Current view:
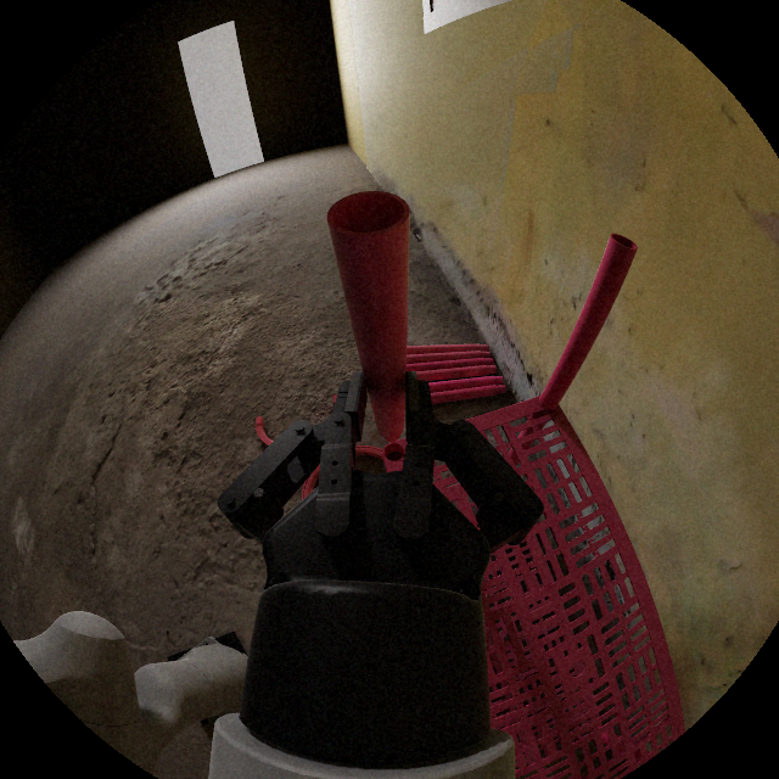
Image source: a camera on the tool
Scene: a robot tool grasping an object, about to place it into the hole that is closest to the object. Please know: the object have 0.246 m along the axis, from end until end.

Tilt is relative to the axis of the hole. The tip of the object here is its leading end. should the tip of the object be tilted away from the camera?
no

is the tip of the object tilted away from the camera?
yes

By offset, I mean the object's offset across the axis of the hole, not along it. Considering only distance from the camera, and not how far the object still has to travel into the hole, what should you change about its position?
Move it closer to the camera

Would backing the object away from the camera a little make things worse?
Yes
